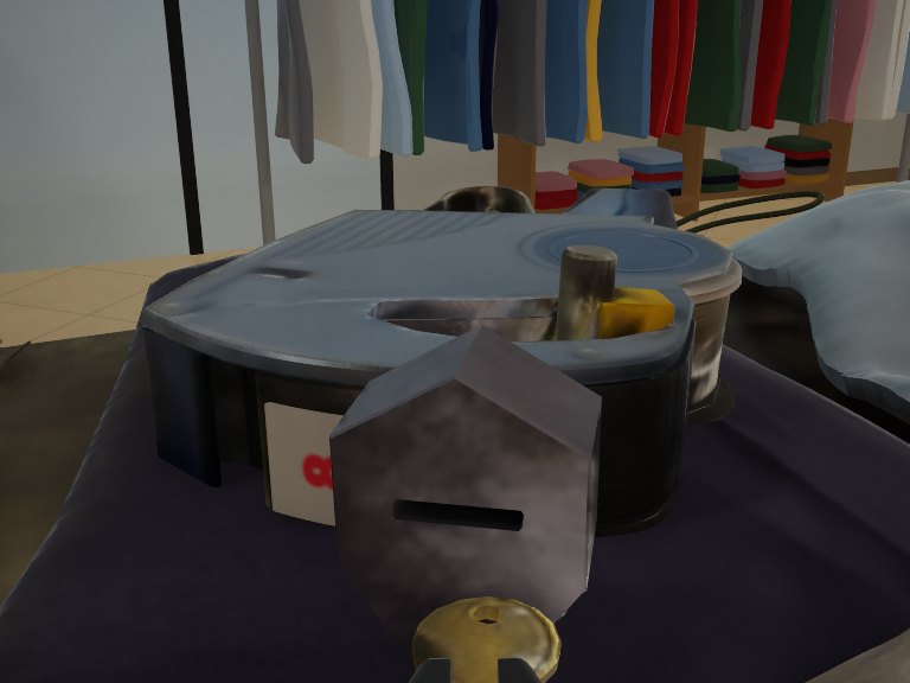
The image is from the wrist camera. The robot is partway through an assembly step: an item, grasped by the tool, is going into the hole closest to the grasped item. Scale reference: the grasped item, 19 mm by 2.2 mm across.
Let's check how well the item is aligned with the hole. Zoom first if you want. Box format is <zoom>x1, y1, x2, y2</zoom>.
<zoom>340, 323, 700, 683</zoom>
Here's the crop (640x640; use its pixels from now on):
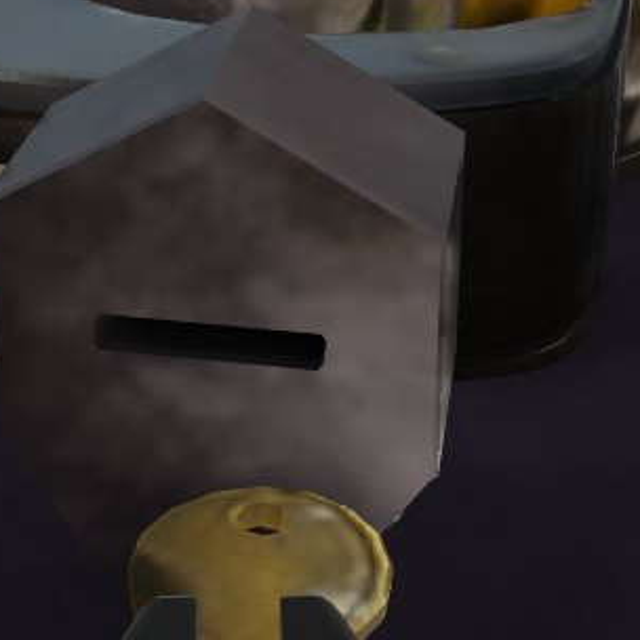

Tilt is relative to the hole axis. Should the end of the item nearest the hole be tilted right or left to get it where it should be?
right

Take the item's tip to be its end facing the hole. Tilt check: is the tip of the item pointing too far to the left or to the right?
left

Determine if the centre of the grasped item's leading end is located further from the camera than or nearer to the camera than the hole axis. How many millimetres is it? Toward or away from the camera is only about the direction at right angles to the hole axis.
further, 0.1 mm

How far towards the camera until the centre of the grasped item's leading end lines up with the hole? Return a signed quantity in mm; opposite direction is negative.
0.1

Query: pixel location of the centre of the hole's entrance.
(208, 342)

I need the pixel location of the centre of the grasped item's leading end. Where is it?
(258, 495)

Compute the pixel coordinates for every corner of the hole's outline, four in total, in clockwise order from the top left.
(92, 313), (326, 334), (326, 371), (93, 349)

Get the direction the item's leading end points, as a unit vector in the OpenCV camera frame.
[0.05, -0.36, 0.93]

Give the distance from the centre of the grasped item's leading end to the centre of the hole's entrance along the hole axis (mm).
17.4 mm

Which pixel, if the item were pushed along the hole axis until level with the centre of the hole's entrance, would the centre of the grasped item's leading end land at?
(294, 374)

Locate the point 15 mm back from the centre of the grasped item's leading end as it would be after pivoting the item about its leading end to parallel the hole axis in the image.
(219, 625)

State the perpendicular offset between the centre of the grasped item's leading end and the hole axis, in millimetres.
7.9 mm
